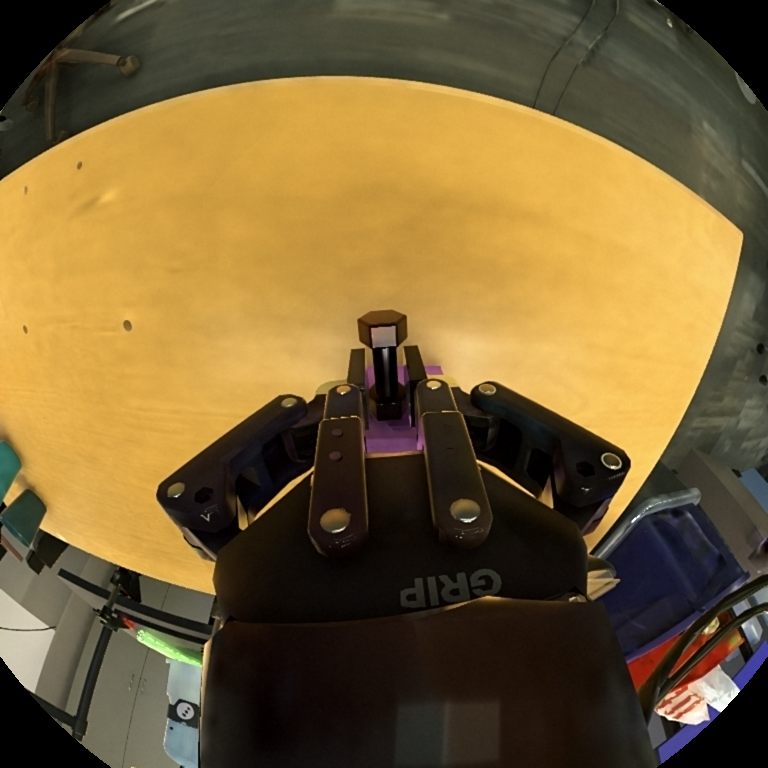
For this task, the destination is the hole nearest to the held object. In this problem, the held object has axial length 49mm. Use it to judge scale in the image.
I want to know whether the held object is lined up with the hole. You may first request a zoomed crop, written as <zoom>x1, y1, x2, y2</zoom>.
<zoom>280, 280, 450, 450</zoom>
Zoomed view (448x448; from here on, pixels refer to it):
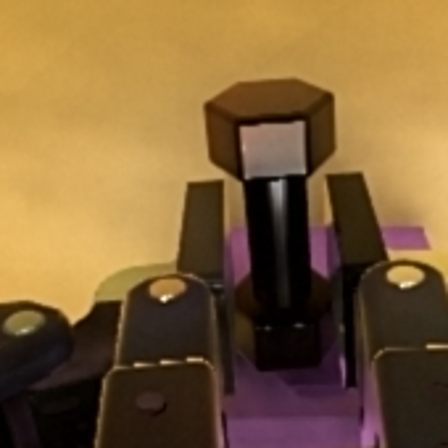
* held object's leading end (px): [286, 344]
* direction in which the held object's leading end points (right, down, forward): [0.06, 0.85, 0.52]
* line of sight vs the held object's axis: 54°
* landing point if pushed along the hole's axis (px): [286, 350]

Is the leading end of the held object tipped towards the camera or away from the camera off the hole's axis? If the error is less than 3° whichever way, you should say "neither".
neither

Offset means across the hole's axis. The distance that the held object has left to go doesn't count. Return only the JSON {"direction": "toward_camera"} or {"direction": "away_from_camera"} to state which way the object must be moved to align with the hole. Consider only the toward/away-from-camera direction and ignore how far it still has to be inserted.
{"direction": "toward_camera"}

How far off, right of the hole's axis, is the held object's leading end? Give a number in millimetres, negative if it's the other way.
-8.7

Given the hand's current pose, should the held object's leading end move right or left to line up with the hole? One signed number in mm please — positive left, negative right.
-8.7

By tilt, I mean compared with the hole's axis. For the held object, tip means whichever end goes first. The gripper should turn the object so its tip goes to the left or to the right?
So the tip goes to the left.

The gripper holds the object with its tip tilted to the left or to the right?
The tip is tilted to the right.
